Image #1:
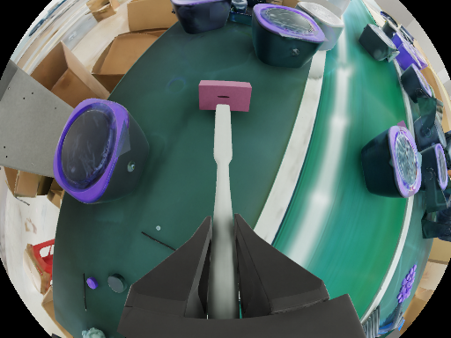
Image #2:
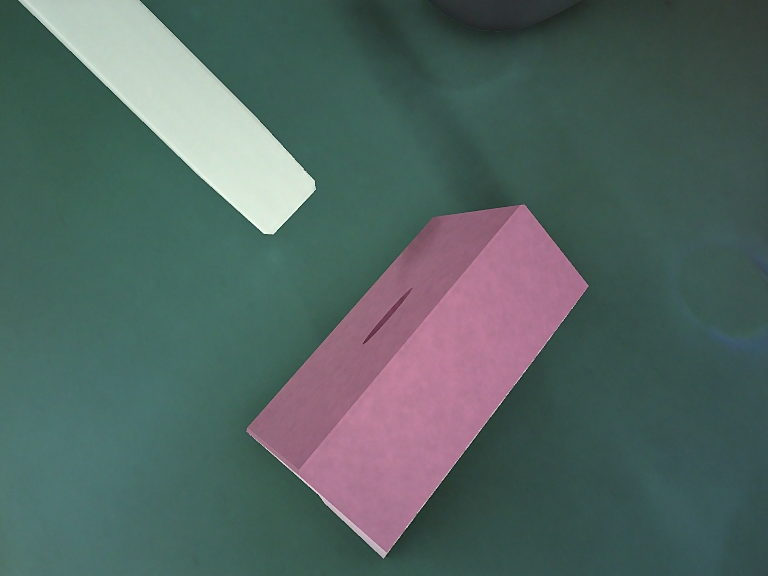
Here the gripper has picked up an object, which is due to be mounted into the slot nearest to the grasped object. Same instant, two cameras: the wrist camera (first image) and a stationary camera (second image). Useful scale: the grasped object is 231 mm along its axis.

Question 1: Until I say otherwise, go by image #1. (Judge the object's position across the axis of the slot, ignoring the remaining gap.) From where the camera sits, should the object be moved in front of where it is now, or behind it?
behind
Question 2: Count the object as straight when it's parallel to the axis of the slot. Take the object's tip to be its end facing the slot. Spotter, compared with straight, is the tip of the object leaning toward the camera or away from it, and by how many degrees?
Toward the camera, 5°
